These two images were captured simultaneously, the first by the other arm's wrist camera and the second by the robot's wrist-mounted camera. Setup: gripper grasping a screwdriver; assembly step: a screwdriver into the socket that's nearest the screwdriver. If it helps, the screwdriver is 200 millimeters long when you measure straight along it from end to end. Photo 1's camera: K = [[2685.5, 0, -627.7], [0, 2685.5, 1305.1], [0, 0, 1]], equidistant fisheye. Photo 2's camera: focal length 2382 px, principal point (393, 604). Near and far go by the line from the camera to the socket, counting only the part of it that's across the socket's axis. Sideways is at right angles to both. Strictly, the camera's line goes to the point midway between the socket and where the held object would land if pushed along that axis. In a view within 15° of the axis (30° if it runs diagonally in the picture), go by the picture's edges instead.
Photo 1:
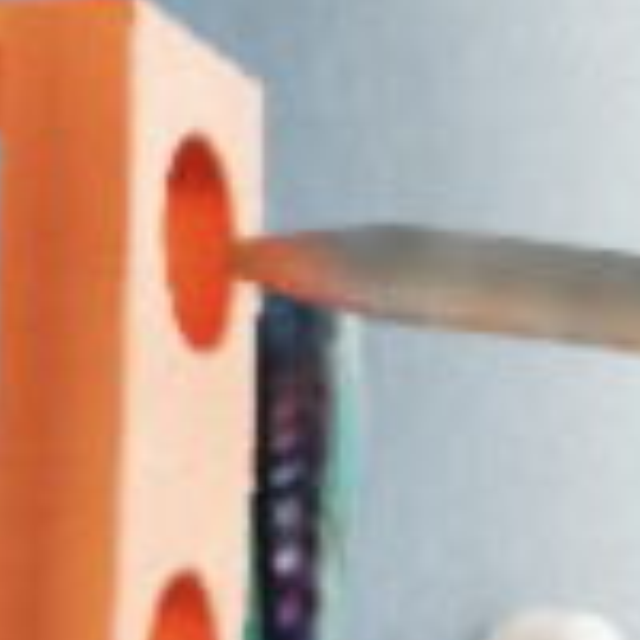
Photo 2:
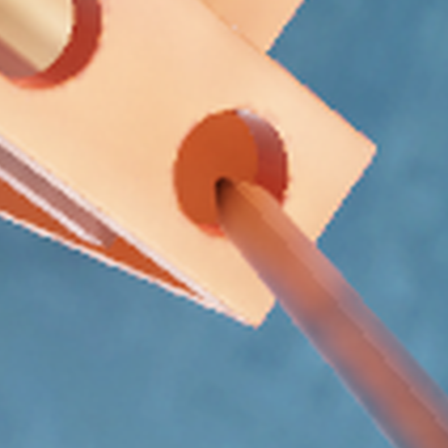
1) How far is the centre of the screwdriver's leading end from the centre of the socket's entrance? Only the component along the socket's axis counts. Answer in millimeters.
0.8 mm

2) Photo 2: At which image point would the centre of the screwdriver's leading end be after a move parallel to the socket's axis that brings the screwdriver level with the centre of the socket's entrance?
(220, 184)

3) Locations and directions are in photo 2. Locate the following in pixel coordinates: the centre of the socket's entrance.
(233, 174)

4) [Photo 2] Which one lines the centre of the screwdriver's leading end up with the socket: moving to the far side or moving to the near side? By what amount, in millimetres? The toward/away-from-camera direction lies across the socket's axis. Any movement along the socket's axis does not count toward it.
far side, 1.0 mm

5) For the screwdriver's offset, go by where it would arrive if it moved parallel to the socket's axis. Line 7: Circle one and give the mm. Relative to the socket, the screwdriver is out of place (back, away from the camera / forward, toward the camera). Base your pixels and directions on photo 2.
Forward, toward the camera, 1.0 mm

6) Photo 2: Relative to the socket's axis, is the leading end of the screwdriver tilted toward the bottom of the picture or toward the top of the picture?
up

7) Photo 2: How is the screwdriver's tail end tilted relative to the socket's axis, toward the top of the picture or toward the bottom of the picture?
down

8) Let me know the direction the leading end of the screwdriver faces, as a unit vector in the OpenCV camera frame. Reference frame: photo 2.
[-0.31, -0.45, 0.84]

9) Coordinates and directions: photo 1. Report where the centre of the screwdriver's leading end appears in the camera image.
(224, 257)

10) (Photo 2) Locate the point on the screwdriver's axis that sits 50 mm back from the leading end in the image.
(379, 371)

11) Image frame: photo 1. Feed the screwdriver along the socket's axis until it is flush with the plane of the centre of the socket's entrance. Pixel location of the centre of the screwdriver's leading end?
(211, 257)

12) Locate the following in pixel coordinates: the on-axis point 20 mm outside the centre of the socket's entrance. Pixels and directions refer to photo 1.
(548, 250)

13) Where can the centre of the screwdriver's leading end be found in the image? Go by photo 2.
(223, 185)

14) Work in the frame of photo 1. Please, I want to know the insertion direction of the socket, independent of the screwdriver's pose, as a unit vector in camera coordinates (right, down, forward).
[-0.80, -0.16, 0.57]

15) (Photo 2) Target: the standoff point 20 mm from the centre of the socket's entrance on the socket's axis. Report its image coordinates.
(324, 203)

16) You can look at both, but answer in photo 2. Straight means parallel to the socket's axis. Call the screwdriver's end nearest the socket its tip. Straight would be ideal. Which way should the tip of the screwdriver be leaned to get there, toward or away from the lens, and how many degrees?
Toward the lens, 6°

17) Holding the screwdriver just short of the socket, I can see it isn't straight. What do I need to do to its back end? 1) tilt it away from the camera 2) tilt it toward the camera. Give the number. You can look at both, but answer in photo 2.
1

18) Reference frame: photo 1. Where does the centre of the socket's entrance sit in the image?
(202, 243)

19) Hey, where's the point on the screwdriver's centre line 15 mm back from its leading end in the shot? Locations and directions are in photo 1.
(486, 284)
